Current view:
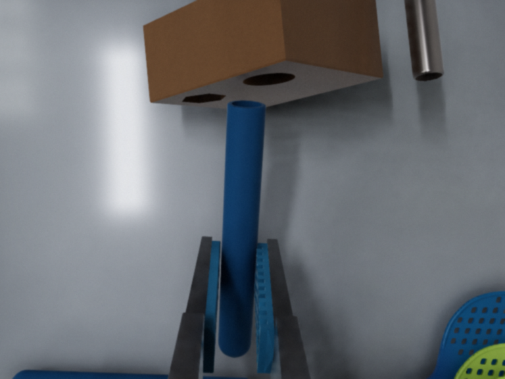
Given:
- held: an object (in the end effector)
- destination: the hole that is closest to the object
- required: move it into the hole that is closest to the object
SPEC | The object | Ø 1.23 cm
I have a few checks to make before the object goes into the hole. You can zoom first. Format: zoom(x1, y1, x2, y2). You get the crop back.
zoom(140, 60, 350, 270)
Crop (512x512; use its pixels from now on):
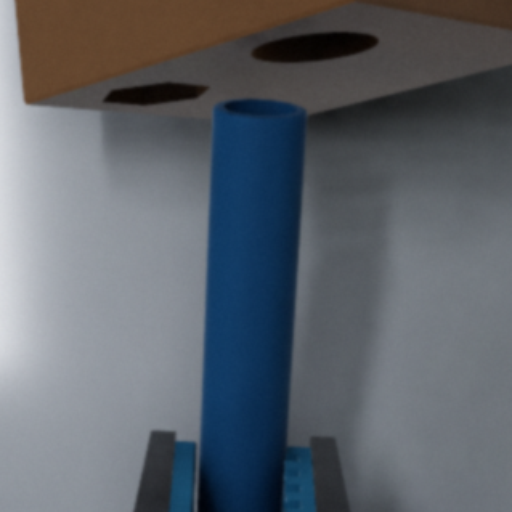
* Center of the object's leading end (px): (260, 107)
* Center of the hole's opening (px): (314, 48)
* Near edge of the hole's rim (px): (314, 33)
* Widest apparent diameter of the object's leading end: 95 px
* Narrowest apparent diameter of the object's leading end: 20 px
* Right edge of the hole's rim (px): (379, 41)
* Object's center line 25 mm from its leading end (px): (251, 289)
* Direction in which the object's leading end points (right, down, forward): [0.05, -0.94, -0.35]
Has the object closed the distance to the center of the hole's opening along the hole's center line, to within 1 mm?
No
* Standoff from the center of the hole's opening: 8 mm
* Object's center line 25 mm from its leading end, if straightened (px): (278, 299)
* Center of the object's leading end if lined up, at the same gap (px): (320, 105)
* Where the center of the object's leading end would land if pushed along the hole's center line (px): (254, 49)
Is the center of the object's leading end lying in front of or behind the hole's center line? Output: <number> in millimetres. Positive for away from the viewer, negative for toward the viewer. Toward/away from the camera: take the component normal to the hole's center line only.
-3
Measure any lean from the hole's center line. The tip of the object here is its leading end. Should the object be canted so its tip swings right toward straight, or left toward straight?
Left
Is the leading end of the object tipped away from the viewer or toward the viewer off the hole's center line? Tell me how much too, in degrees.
22° toward
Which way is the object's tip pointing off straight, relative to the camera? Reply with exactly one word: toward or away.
toward
